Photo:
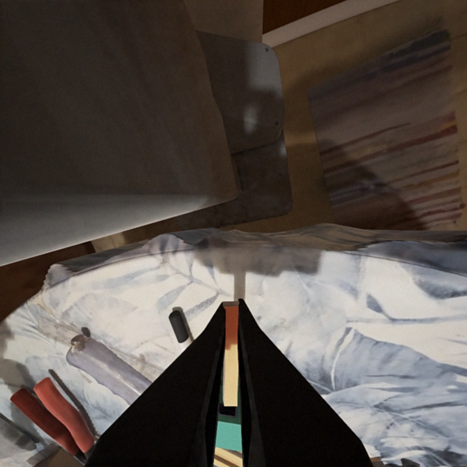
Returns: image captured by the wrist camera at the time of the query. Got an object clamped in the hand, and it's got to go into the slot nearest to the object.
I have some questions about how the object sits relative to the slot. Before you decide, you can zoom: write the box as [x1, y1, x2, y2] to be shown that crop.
[180, 350, 280, 450]
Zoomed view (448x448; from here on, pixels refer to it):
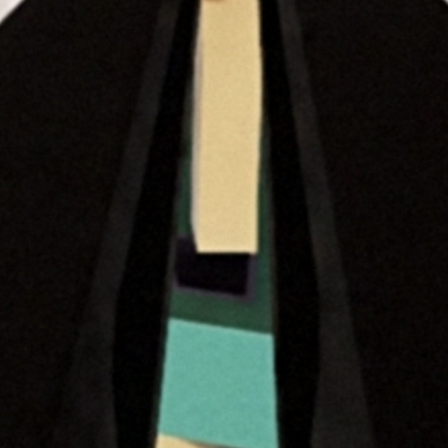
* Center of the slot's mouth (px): (209, 265)
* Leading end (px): (223, 237)
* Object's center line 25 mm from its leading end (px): (224, 143)
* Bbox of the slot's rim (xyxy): [175, 237, 249, 295]
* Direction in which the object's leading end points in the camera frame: [-0.01, 0.94, 0.33]
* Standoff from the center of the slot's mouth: 11.5 mm
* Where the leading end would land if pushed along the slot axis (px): (223, 285)
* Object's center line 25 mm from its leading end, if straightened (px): (222, 127)
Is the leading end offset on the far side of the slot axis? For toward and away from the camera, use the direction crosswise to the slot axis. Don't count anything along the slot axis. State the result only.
No
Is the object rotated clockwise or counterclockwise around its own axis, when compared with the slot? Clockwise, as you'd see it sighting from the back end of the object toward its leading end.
Counterclockwise
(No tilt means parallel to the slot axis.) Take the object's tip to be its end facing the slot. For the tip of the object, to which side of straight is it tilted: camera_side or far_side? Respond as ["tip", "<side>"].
["tip", "far_side"]
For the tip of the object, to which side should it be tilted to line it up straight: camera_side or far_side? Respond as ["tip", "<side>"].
["tip", "camera_side"]
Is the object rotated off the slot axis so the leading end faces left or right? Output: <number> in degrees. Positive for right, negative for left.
0
